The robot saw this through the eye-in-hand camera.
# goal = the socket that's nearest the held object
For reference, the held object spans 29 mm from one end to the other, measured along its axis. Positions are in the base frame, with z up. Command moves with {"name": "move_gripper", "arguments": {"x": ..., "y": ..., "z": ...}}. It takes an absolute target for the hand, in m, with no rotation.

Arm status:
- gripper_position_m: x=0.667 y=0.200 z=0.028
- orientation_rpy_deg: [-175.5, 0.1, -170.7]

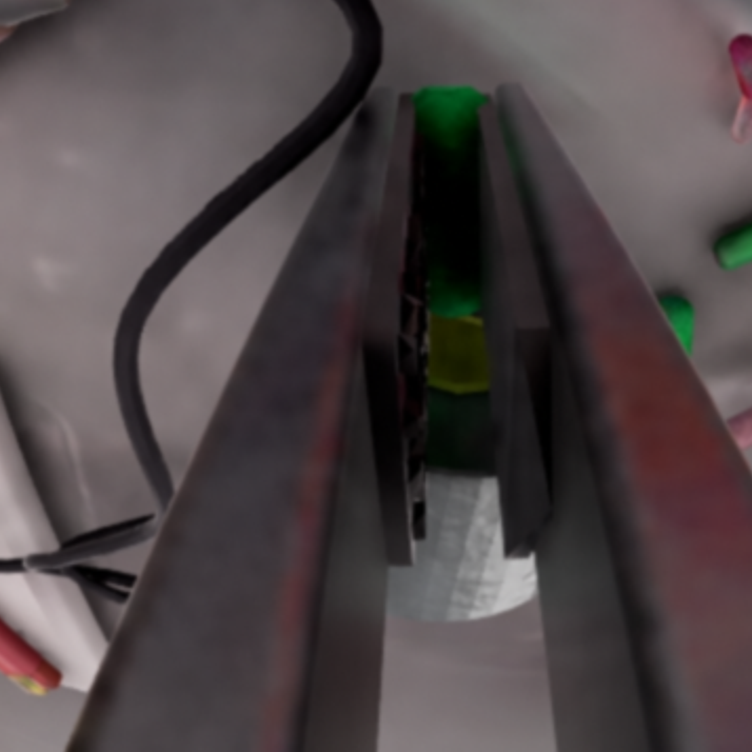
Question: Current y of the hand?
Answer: 0.200 m
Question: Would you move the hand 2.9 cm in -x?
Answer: {"name": "move_gripper", "arguments": {"x": 0.638, "y": 0.200, "z": 0.028}}
